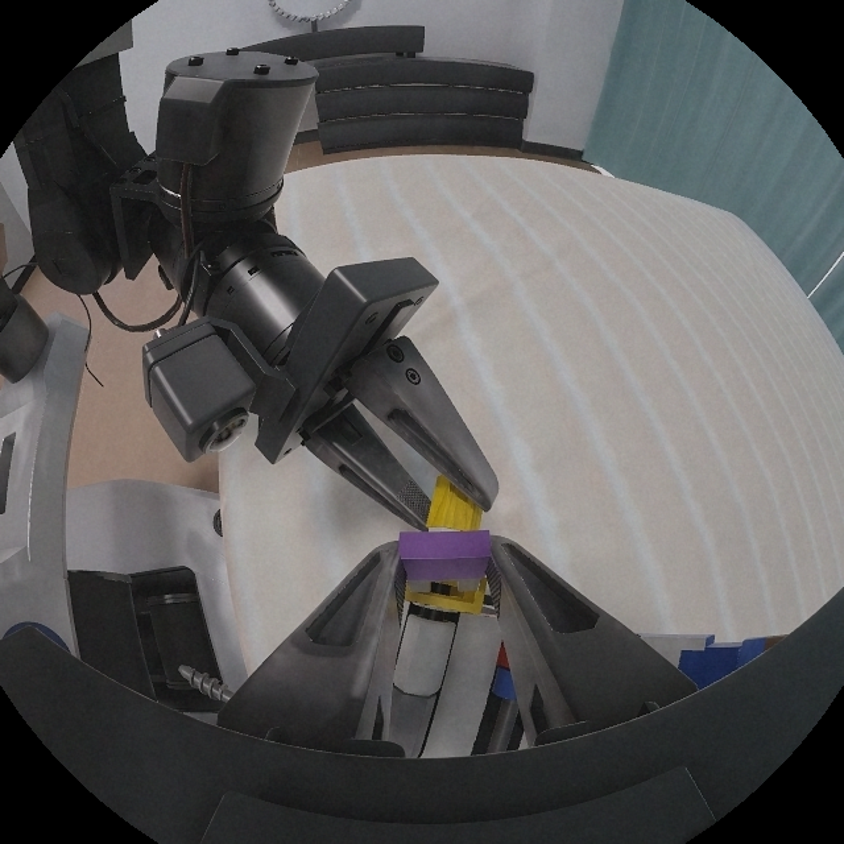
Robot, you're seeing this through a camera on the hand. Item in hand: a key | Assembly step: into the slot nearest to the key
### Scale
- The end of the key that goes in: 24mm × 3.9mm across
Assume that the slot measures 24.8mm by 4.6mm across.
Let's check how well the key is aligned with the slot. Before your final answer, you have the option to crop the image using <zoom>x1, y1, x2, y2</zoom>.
<zoom>360, 510, 530, 680</zoom>
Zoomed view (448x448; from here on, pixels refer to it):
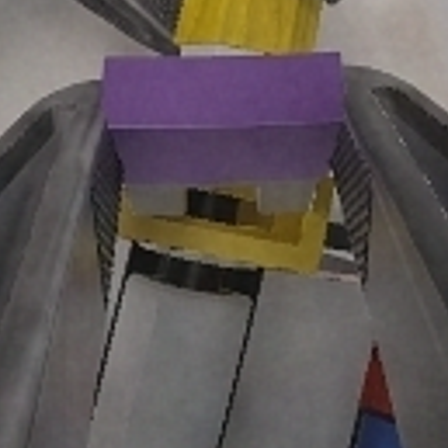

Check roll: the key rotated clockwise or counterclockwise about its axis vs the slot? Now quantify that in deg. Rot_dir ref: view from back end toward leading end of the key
Counterclockwise, 12°

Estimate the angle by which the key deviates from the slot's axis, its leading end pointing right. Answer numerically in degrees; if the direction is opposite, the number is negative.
+5

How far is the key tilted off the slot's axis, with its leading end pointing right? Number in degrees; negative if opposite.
+5

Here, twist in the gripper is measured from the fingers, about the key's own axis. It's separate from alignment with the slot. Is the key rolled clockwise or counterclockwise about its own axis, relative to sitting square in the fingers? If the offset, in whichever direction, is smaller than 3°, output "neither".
neither

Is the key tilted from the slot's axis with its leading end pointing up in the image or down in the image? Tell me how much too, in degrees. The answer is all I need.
Down, 18°

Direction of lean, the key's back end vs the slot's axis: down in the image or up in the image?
Up
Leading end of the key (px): [220, 208]
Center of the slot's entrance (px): [219, 208]
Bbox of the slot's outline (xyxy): [129, 168, 308, 244]
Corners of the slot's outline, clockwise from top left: [140, 168], [308, 202], [299, 244], [129, 211]
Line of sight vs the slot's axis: 6°
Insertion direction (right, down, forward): [-0.04, 0.44, 0.90]

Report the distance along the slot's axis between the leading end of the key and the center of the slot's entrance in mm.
Can't tell exactly from nearly end-on: probably 0 to 6 mm. A side view would help.
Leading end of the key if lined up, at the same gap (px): [221, 208]
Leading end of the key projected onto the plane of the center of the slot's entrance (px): [218, 207]
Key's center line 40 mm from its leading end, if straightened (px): [265, 220]
